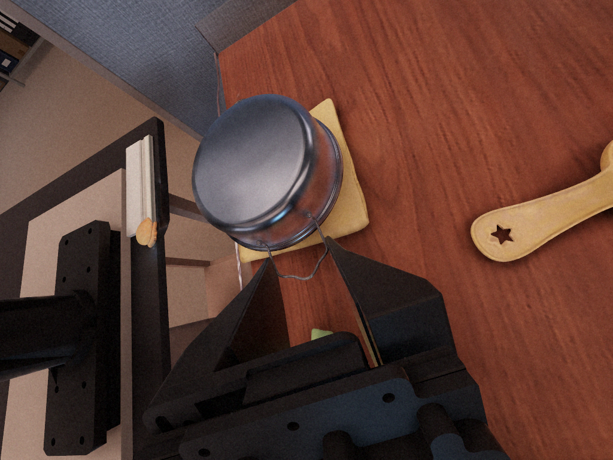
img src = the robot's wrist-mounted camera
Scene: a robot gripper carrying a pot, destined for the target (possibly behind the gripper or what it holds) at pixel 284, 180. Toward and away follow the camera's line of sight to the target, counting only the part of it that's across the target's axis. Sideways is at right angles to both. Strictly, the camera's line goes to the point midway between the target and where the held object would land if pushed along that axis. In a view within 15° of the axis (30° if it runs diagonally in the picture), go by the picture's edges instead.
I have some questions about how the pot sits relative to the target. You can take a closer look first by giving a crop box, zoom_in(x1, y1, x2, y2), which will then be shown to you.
zoom_in(170, 50, 450, 330)
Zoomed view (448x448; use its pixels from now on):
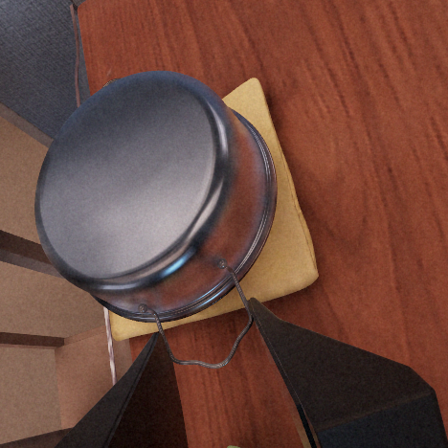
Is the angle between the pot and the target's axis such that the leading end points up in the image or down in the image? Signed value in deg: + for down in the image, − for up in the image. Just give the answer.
+1
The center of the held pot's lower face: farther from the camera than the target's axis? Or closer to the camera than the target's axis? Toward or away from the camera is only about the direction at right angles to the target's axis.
Closer
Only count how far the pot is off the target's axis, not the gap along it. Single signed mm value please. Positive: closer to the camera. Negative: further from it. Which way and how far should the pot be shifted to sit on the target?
-6.3
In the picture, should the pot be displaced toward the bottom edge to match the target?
No
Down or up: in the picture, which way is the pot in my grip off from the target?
down
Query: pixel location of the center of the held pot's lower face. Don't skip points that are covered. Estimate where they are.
(164, 207)
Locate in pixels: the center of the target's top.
(182, 208)
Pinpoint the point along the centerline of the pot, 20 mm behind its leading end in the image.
(137, 187)
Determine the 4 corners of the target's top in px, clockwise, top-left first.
(85, 161), (256, 75), (317, 274), (109, 338)
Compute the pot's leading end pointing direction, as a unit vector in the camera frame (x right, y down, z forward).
[0.37, 0.20, 0.91]
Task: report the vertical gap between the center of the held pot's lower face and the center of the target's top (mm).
19.7
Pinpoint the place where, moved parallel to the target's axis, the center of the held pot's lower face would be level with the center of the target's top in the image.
(184, 223)
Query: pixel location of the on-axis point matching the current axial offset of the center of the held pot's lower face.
(161, 191)
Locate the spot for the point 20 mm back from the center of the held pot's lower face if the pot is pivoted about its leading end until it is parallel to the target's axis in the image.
(137, 187)
